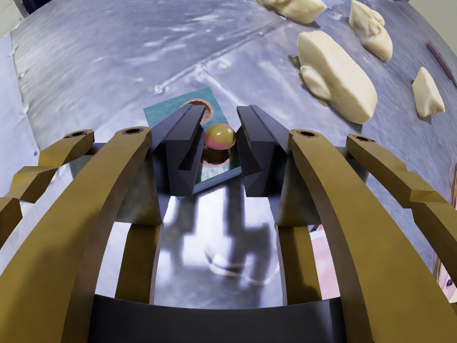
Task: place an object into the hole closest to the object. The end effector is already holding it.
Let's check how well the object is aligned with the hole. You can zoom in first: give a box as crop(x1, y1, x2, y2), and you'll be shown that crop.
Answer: crop(160, 80, 260, 180)
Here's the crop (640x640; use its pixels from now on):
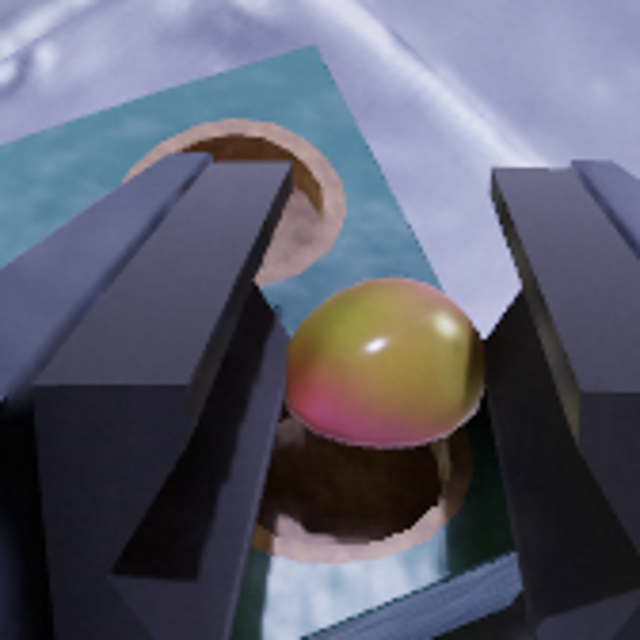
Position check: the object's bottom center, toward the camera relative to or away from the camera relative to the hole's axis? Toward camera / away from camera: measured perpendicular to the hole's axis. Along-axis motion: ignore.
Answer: Away
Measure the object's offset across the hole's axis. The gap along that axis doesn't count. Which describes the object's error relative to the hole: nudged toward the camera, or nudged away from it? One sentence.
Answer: It's nudged away from the camera.
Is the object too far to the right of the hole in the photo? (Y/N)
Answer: Y
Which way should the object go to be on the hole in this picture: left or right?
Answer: left
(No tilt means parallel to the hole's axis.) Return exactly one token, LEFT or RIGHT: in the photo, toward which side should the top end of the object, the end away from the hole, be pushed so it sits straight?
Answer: LEFT
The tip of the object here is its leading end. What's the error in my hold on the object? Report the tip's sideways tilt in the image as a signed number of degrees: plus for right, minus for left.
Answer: -8°
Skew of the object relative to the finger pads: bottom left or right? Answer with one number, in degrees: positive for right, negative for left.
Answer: -15
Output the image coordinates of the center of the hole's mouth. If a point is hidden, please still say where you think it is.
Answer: [344, 465]
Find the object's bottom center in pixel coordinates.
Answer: [378, 379]
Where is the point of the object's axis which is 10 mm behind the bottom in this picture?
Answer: [407, 329]
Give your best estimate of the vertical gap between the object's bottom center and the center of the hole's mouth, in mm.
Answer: 11.0 mm
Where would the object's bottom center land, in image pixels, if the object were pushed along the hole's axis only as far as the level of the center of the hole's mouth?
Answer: [366, 423]
